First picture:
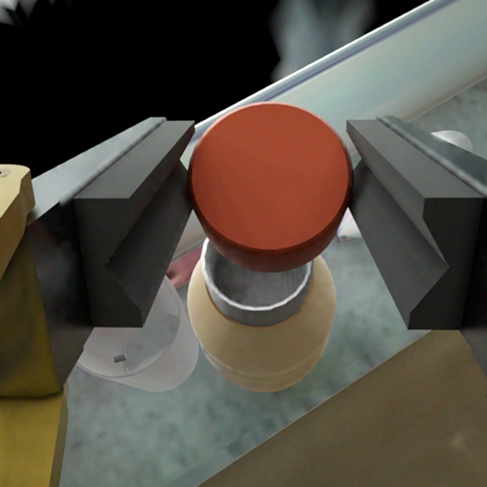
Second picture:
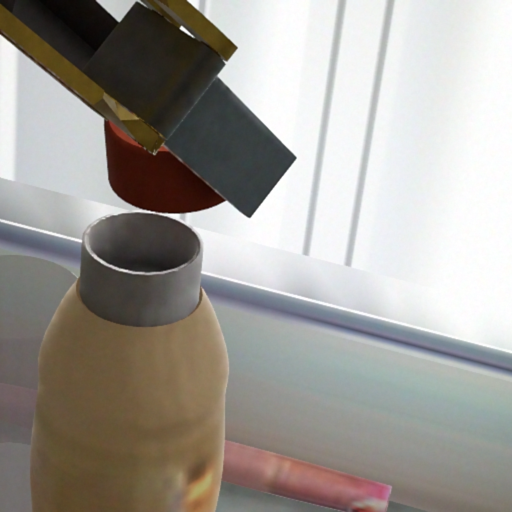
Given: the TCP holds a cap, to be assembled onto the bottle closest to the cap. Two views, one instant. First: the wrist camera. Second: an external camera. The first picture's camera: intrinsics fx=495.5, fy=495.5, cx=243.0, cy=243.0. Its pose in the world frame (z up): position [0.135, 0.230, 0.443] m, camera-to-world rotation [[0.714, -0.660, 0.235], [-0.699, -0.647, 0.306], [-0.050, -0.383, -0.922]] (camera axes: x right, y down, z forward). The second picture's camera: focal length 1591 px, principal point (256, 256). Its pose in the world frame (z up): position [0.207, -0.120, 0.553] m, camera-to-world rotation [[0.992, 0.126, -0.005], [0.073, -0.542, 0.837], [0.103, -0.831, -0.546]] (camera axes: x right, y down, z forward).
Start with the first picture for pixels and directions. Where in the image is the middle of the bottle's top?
(257, 257)
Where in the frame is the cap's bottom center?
(270, 201)
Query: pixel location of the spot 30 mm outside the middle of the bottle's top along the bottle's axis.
(255, 216)
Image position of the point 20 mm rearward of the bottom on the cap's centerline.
(269, 173)
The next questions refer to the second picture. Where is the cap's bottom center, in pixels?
(177, 172)
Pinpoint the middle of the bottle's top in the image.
(143, 241)
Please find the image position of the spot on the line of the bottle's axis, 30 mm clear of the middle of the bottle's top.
(149, 153)
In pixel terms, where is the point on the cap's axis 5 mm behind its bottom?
(176, 158)
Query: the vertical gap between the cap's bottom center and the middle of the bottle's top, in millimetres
23 mm
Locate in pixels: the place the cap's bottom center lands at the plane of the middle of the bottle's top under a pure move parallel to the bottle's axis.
(171, 240)
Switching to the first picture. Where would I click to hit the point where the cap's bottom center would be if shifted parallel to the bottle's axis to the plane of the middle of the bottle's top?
(270, 235)
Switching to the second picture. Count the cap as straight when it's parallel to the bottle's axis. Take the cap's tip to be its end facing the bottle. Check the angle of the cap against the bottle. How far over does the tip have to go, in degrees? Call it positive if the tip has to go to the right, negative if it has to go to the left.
-7°
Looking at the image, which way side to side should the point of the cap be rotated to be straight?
Left
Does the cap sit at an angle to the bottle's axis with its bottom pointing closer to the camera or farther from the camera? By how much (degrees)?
Farther, 5°
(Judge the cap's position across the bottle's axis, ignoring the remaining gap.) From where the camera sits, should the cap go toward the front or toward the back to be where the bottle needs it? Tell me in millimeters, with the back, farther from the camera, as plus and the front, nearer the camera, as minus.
-2 mm
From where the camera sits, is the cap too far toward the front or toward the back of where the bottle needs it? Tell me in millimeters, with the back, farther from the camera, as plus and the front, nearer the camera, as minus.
+2 mm
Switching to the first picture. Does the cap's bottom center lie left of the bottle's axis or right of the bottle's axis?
Right
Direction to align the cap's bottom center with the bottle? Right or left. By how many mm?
Left, 4 mm
